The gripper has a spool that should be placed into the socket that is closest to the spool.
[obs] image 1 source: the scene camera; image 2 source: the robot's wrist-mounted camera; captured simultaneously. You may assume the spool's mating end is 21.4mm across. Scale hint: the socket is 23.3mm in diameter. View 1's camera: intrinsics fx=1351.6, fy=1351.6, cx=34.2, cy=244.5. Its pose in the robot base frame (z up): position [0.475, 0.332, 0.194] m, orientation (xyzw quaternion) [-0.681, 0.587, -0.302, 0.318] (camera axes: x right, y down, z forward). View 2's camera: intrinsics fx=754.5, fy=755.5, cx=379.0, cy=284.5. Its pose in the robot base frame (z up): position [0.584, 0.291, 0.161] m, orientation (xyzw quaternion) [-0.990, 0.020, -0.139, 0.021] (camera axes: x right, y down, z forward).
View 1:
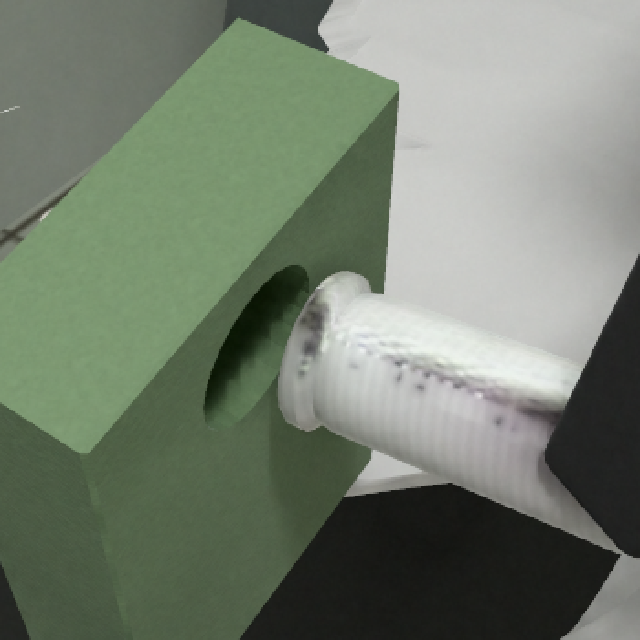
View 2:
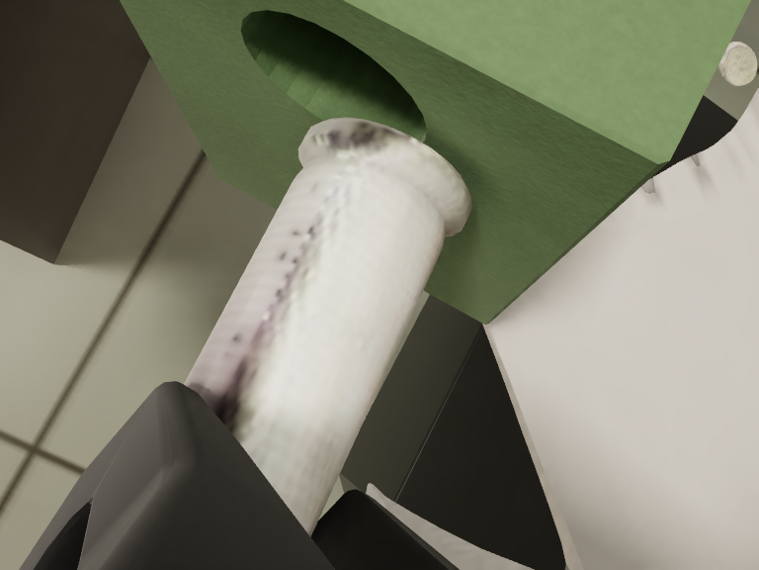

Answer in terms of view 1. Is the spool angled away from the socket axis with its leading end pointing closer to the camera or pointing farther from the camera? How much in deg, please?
farther, 2.0°

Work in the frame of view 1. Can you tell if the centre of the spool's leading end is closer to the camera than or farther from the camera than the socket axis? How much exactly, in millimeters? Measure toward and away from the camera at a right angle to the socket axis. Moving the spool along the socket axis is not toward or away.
farther, 12 mm

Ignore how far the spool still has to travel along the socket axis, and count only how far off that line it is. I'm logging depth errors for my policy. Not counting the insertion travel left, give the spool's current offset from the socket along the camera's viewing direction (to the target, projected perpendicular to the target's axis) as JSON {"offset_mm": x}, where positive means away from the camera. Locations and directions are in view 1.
{"offset_mm": 12}

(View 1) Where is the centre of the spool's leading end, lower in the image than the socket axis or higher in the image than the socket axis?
higher

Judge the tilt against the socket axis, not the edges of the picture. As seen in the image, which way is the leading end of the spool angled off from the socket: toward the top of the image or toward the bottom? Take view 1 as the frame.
bottom

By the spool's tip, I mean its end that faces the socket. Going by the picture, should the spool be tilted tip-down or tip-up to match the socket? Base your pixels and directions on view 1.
tip-up
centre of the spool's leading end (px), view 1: [314, 346]
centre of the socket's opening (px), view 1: [258, 348]
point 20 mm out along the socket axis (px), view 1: [400, 426]
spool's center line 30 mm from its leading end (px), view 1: [540, 431]
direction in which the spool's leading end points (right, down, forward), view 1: [-0.80, -0.30, 0.52]
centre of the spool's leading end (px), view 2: [390, 169]
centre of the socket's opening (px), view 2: [333, 86]
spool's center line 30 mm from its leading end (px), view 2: [280, 399]
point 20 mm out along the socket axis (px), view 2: [238, 239]
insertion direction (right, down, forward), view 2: [0.49, -0.85, 0.18]
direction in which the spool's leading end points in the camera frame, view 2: [0.40, -0.87, 0.28]
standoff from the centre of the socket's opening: 3 mm
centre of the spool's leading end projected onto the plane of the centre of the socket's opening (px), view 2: [401, 151]
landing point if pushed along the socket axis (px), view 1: [297, 337]
